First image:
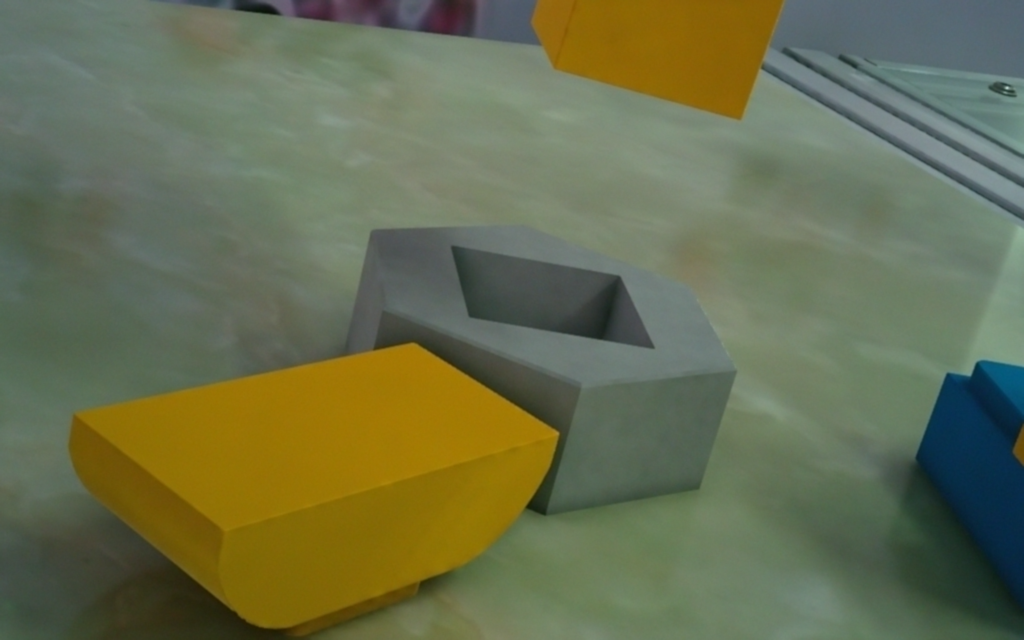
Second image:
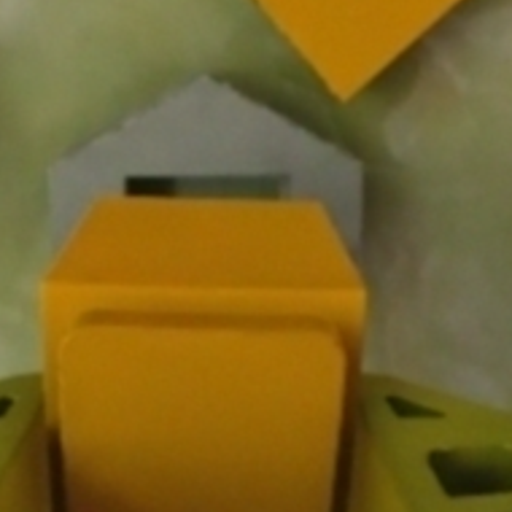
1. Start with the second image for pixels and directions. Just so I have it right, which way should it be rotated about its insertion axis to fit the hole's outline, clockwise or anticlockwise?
Anticlockwise
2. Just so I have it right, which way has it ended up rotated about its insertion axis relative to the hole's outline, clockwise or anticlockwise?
Clockwise
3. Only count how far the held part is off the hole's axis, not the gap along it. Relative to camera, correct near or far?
Far
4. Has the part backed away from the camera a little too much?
No
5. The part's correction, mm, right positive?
1.6 mm
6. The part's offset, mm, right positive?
-1.6 mm
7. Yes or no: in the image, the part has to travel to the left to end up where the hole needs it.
No
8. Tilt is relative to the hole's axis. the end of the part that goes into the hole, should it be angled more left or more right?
left
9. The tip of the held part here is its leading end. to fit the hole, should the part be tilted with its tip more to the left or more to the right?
left
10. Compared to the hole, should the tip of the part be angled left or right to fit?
Left.
